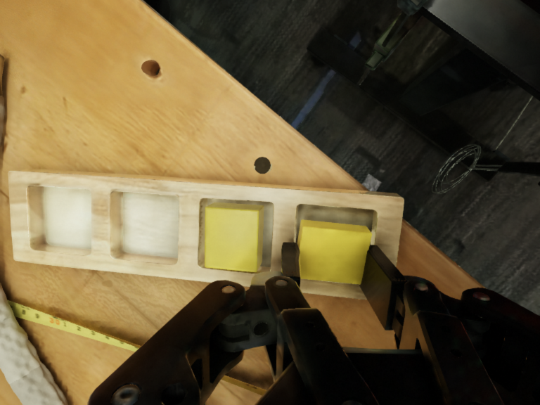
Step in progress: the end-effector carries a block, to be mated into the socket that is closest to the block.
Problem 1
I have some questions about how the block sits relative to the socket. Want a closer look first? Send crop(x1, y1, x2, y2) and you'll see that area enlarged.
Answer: crop(240, 170, 390, 320)
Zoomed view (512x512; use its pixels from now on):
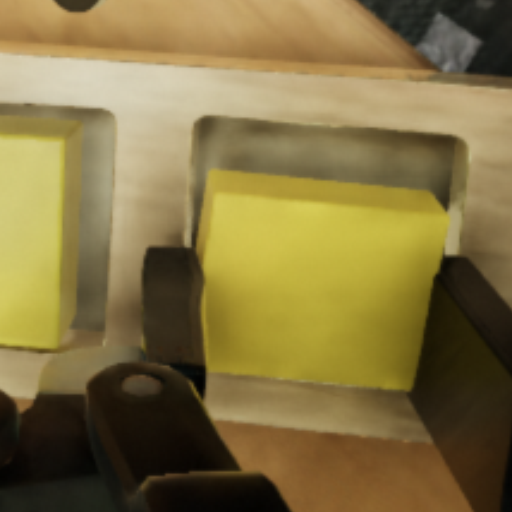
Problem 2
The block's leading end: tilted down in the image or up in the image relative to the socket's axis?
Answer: up
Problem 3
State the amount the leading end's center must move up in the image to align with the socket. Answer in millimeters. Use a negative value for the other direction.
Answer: 0.5
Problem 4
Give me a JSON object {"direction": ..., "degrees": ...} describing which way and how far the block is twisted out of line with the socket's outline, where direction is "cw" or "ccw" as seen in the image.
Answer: {"direction": "cw", "degrees": 3}
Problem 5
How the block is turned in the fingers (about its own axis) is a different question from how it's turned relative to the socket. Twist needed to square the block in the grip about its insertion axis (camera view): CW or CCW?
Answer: CCW
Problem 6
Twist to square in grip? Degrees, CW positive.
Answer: -4°
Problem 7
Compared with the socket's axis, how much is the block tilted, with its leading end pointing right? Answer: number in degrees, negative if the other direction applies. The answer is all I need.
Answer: -8
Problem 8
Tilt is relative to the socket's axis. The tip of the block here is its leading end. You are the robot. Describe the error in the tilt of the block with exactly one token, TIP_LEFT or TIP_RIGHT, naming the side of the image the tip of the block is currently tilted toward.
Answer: TIP_LEFT
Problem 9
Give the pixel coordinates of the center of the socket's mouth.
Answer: [318, 254]
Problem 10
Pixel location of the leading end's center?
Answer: [303, 264]
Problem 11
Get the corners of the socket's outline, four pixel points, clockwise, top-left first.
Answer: [193, 113], [470, 135], [443, 395], [175, 366]
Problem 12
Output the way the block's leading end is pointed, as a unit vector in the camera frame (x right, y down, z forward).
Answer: [0.00, -0.27, 0.96]
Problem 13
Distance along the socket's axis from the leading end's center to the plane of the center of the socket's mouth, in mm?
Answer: Can't tell exactly from nearly end-on: probably 0 to 10 mm. A look from the side would settle it.
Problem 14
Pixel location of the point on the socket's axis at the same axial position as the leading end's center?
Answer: [319, 261]
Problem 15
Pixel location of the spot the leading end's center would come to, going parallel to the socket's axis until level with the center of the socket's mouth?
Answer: [303, 257]
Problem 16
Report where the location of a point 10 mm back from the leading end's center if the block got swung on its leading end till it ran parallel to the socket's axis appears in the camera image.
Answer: [305, 283]
